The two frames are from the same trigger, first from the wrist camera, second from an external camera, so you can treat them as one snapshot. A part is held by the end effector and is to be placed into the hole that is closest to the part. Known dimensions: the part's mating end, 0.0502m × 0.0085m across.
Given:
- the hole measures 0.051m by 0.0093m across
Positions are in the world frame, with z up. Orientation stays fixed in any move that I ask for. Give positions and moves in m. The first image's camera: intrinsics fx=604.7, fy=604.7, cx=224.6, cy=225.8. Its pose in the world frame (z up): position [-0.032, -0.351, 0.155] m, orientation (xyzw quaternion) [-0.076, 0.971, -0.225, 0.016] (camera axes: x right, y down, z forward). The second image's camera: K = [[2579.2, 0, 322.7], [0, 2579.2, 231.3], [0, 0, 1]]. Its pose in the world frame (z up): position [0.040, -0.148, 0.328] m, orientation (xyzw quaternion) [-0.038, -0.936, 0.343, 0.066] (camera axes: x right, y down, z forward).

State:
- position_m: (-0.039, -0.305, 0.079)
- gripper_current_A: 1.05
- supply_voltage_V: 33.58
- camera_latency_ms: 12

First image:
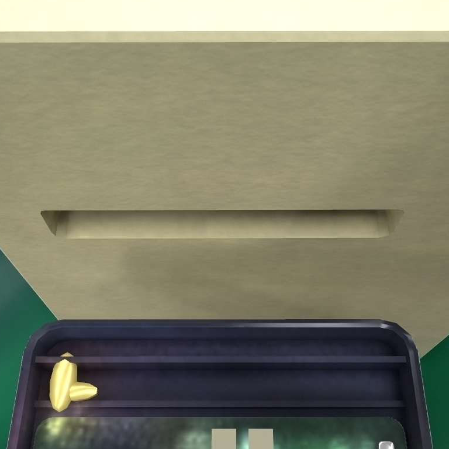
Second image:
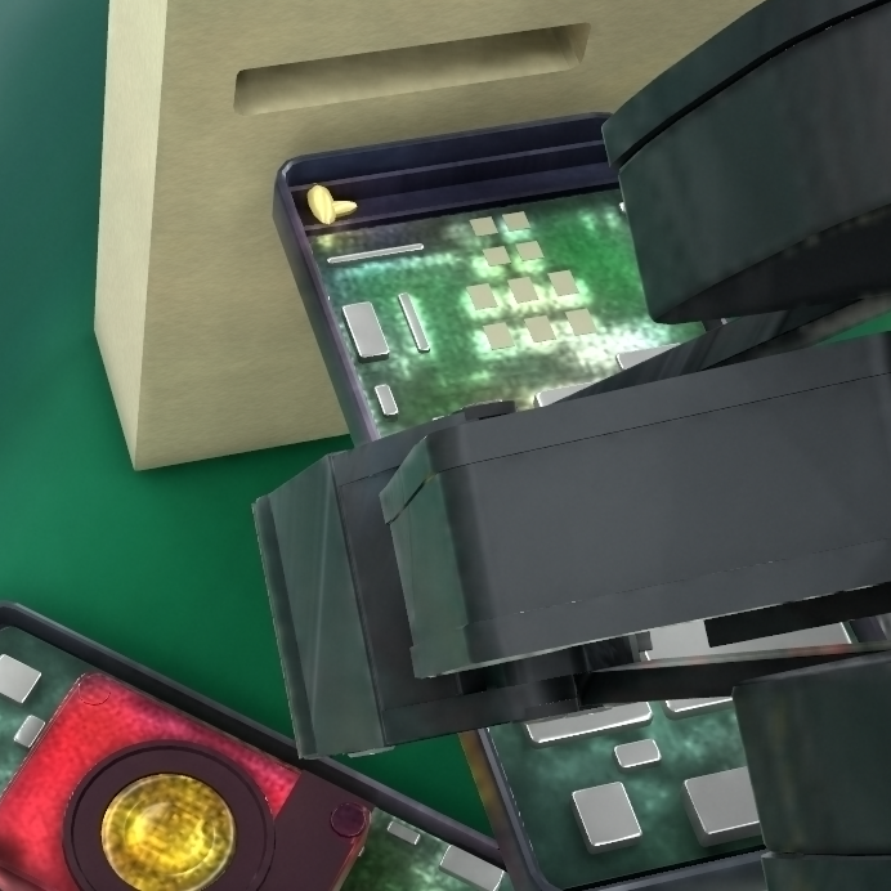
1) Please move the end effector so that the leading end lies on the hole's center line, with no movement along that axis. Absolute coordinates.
(-0.039, -0.305, 0.080)
